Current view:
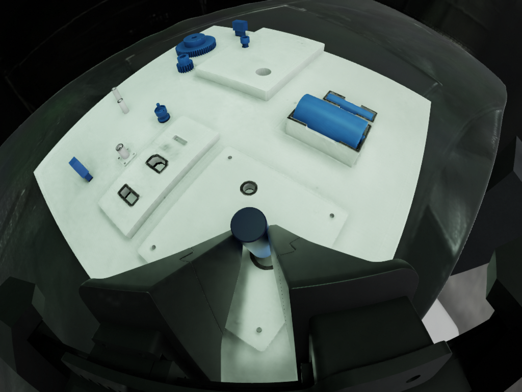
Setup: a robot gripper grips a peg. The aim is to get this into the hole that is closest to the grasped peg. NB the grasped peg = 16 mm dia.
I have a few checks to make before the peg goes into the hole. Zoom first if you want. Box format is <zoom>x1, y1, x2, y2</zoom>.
<zoom>200, 190, 300, 290</zoom>
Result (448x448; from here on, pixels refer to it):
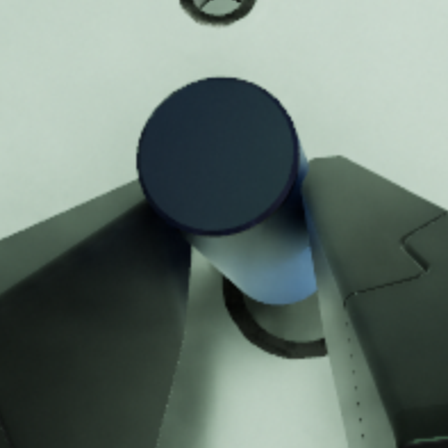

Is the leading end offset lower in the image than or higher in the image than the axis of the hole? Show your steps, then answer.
Leading end at x=280, y=249, hole at x=301, y=283
Gap along the axis ≈ 4.2 mm
Pushed straight in, it lands at x=280, y=256
Its miss has a component of 27.1 px up in the image
Scale that way ≈ 6.7 px/mm
Offset = 27.1 / 6.7 = 4.0 mm
Final answer: higher

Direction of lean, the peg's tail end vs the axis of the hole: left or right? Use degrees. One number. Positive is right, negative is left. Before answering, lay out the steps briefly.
Leading end at x=280, y=249
30 mm back along its center line: x=247, y=200
If it were straight, that would be at x=275, y=180
The difference has a component of 28.3 px left
At about 8.8 px/mm, that's 28.3 / 8.8 = 3.2 mm
Its tail end leans asin(3.2 / 30) = 6° that way, so its leading end points right
Final answer: -6

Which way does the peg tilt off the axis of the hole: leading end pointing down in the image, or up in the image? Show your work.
Leading end at x=280, y=249
30 mm back along its center line: x=247, y=200
If it were straight, that would be at x=275, y=180
The difference has a component of 18.8 px down in the image
At about 8.37 px/mm, that's 18.8 / 8.37 = 2.2 mm
Its tail end leans asin(2.2 / 30) = 4° that way, so its leading end points up in the image
Final answer: up
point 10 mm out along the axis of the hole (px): x=301, y=266
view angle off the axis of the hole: 13°
